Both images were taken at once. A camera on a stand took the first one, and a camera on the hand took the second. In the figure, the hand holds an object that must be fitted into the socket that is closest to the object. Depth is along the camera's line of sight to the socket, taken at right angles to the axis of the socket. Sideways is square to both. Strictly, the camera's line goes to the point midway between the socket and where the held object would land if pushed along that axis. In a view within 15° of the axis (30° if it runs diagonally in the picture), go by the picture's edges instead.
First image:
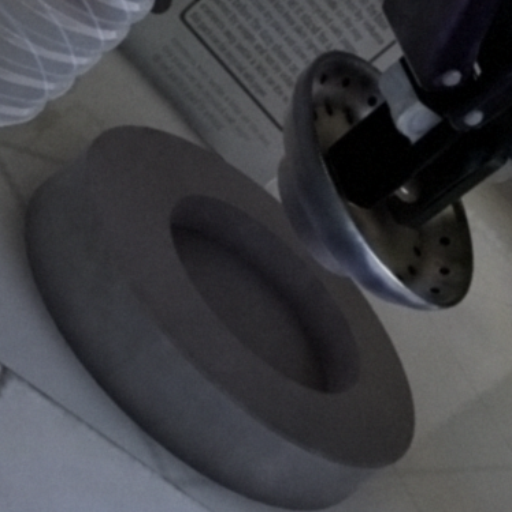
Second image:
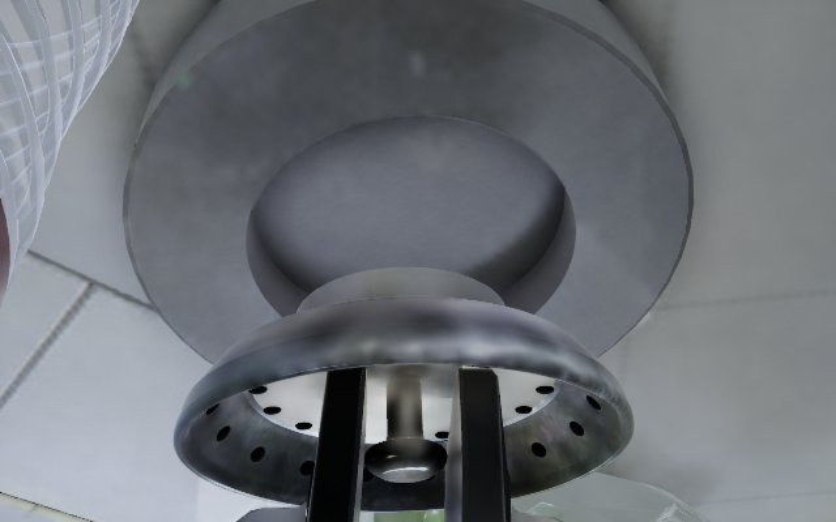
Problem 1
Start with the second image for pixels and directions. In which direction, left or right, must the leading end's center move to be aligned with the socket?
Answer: right

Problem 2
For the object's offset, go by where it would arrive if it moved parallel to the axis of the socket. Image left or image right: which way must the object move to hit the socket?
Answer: Image right

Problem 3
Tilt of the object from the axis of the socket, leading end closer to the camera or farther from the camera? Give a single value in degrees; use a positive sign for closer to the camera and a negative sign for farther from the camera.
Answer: 16

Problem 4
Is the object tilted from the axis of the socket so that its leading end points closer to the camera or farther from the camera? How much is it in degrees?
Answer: closer, 16°

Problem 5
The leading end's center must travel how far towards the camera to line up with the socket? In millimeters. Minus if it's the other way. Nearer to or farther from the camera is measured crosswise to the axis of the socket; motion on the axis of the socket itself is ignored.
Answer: -8.4

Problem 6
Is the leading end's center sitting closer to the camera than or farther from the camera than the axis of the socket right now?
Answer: closer
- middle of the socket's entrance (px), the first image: (272, 293)
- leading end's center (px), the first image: (323, 214)
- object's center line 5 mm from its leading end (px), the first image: (337, 207)
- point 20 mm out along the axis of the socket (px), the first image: (322, 253)
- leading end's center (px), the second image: (401, 319)
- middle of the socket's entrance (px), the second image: (412, 253)
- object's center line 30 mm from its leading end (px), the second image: (406, 473)
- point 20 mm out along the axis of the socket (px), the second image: (416, 319)
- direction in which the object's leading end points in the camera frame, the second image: [-0.04, -0.85, 0.52]
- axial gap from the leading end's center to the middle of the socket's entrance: 27.5 mm
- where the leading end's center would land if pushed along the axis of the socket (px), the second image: (396, 225)
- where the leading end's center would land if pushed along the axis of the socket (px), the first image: (253, 269)

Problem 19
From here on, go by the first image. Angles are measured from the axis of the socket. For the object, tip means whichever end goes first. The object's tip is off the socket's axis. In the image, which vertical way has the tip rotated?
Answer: Up

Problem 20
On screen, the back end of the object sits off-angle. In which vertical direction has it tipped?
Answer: Down
